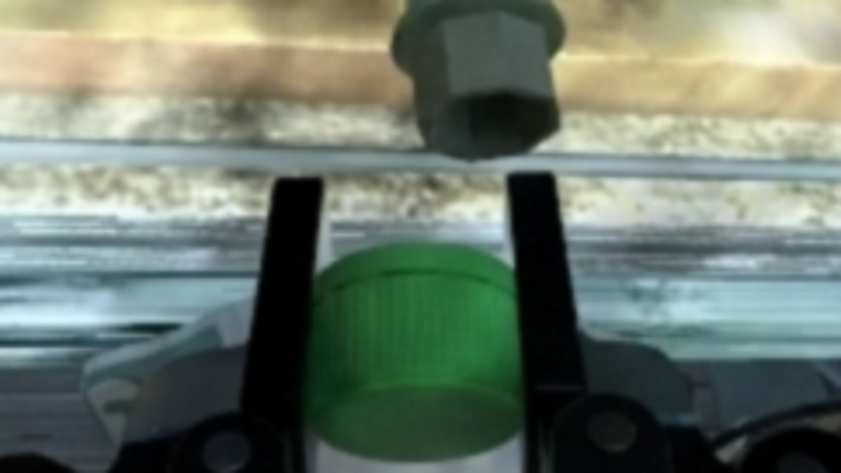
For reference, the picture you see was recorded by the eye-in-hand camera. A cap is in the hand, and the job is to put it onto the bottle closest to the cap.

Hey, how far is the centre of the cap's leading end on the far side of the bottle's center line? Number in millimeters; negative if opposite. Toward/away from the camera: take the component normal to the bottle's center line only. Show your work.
Leading end at (416, 292), bottle at (490, 125)
Gap along the axis ≈ 25.0 mm
Pushed straight on, it lands at (400, 112)
Its miss has a component of 23.2 px toward the camera
Scale that way ≈ 3.7 px/mm
Offset = 23.2 / 3.7 = 6.3 mm
Answer: -6.3
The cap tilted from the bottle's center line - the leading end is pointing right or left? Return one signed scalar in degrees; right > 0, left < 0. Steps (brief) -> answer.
Leading end at (416, 292)
10 mm back along its center line: (418, 375)
If it were straight, that would be at (423, 376)
The difference has a component of 5.2 px left
At about 8.55 px/mm, that's 5.2 / 8.55 = 0.6 mm
Its back end leans asin(0.6 / 10) = 3° that way, so its leading end points right
Answer: 3
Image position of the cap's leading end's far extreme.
(424, 337)
